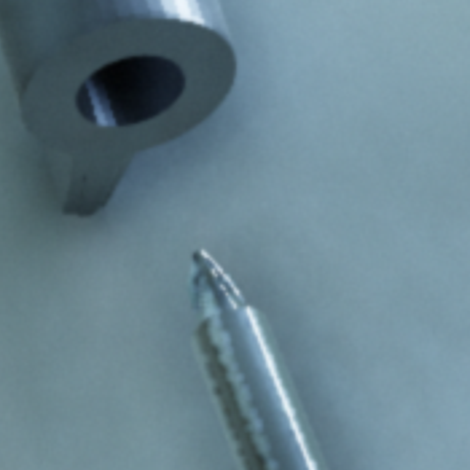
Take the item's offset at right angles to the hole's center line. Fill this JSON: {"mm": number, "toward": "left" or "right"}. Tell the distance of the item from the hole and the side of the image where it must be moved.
{"mm": 1.7, "toward": "left"}

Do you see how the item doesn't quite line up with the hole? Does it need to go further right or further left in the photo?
It needs to go further left.

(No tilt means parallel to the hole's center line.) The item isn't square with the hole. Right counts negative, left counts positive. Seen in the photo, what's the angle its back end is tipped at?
-3°

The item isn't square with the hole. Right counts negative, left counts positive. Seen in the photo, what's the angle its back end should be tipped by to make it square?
3°

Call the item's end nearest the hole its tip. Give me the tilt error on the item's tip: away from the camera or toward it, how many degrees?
Away from the camera, 7°
